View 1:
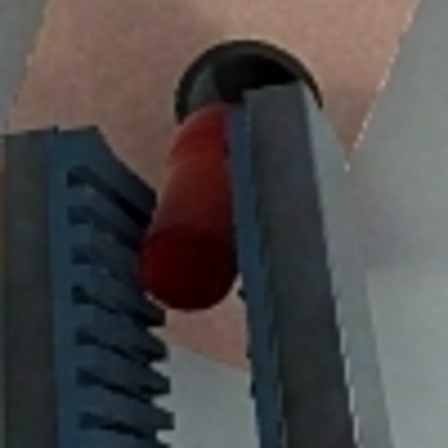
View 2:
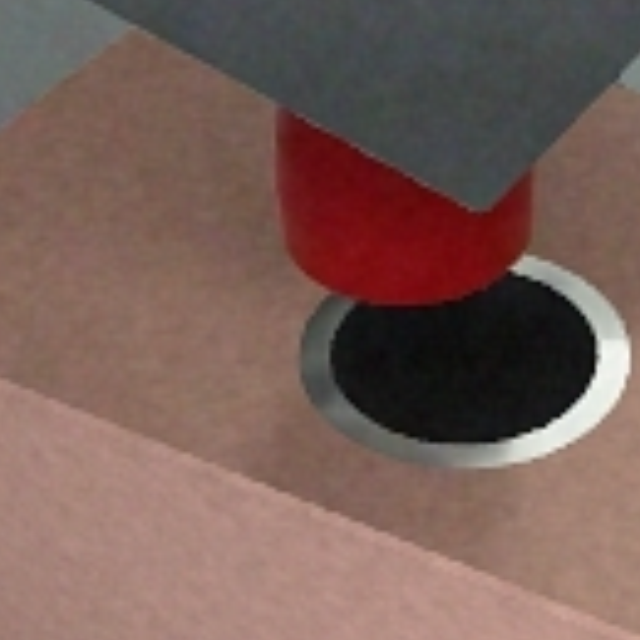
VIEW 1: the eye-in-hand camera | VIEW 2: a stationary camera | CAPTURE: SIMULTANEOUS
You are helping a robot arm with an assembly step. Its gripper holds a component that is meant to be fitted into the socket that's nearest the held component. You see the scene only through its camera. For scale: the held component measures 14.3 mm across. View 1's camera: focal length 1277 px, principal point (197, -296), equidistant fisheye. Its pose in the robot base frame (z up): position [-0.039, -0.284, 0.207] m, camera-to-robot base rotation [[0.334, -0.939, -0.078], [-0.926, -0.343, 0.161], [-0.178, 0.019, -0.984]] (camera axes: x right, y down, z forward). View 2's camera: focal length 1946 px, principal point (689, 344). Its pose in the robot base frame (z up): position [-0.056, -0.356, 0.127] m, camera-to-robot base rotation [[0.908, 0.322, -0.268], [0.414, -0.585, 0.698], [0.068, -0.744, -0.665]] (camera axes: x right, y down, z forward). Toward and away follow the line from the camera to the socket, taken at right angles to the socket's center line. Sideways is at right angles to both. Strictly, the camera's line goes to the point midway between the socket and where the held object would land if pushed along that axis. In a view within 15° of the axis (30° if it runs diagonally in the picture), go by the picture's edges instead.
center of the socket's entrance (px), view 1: (248, 110)
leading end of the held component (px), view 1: (228, 155)
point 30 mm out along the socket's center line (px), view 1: (208, 199)
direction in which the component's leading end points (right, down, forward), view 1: [0.16, -0.03, 0.99]
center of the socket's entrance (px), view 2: (465, 351)
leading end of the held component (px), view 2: (408, 224)
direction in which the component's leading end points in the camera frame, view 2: [-0.05, 0.73, 0.68]
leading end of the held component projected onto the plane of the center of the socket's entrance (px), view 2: (412, 331)
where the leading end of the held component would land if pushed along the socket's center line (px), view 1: (238, 133)

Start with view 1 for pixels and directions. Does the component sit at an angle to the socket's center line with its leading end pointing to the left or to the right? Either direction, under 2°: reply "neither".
neither

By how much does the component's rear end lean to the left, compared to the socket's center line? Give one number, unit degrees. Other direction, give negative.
-1.4

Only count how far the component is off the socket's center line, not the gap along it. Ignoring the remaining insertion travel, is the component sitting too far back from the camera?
Yes.

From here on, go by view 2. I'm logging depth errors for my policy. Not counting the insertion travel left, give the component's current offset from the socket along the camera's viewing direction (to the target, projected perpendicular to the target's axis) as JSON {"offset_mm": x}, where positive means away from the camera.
{"offset_mm": 2}

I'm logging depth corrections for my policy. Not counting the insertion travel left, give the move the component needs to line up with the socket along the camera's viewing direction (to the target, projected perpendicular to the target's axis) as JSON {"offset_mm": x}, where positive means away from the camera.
{"offset_mm": -2}
